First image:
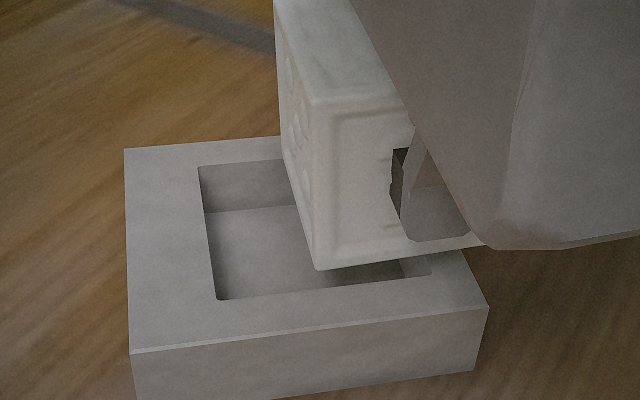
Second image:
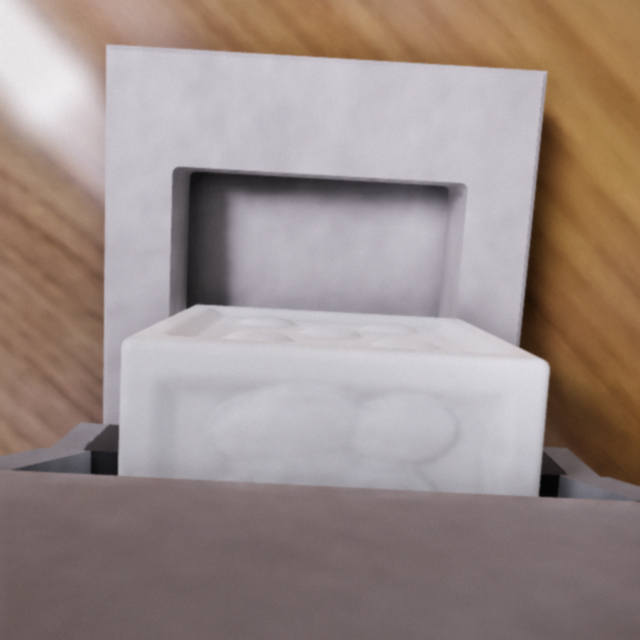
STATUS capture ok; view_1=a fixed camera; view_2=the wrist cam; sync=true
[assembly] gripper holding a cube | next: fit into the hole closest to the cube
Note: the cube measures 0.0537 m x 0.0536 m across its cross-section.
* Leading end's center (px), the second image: (320, 443)
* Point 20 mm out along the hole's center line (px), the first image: (308, 160)
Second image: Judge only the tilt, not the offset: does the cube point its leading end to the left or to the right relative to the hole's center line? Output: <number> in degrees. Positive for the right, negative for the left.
0
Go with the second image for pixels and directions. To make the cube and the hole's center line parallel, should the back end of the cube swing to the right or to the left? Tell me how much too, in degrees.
0°
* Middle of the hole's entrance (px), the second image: (312, 321)
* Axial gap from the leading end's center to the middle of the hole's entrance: 2.4 mm
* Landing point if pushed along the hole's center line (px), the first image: (386, 201)
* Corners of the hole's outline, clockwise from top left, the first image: (197, 166), (377, 149), (433, 275), (216, 301)
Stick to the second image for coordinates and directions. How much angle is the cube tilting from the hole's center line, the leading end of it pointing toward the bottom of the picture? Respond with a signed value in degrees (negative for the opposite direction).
3
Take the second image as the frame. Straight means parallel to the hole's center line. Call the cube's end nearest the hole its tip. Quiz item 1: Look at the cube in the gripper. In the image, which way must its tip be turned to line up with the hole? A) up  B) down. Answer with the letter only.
A
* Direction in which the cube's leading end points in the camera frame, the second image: [-0.01, -0.10, 0.99]
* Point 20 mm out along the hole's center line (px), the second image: (312, 339)
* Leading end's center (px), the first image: (387, 195)
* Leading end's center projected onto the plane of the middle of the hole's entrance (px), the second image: (320, 439)
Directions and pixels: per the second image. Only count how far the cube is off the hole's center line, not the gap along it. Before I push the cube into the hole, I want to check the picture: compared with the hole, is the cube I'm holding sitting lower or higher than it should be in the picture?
lower
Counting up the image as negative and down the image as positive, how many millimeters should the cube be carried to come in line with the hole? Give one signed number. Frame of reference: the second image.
-24.6 mm
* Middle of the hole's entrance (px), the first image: (306, 216)
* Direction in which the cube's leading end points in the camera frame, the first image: [0.02, 0.77, 0.64]
